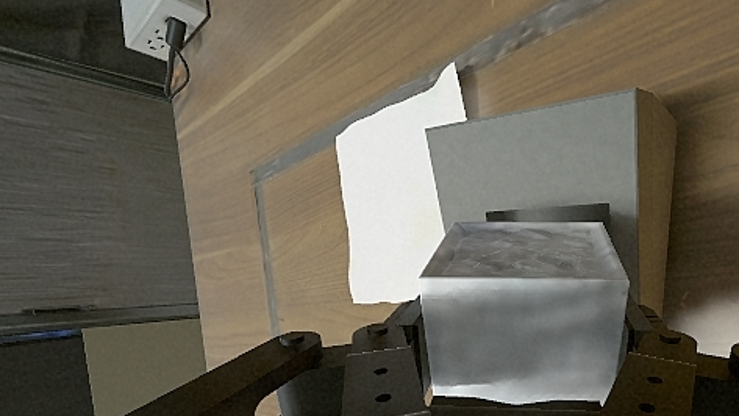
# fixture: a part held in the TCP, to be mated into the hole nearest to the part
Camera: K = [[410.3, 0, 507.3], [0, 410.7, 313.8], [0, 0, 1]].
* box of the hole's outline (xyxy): [485, 202, 615, 327]
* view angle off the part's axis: 25°

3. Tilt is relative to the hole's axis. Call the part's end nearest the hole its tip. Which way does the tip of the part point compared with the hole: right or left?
Left
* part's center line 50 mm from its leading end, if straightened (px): (458, 342)

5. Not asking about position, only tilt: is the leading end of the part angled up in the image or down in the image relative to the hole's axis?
up
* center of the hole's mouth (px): (549, 268)
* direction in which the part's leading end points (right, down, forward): [0.07, -0.49, 0.87]
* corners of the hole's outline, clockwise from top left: (485, 211), (609, 202), (615, 327), (501, 320)

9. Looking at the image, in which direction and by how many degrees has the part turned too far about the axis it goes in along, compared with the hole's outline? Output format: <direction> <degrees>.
clockwise 9

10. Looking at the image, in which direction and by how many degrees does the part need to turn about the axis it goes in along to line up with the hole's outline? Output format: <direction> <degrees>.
counterclockwise 9
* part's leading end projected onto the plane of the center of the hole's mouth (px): (549, 267)
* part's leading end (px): (526, 286)
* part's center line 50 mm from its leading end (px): (521, 361)
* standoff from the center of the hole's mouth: 24.7 mm
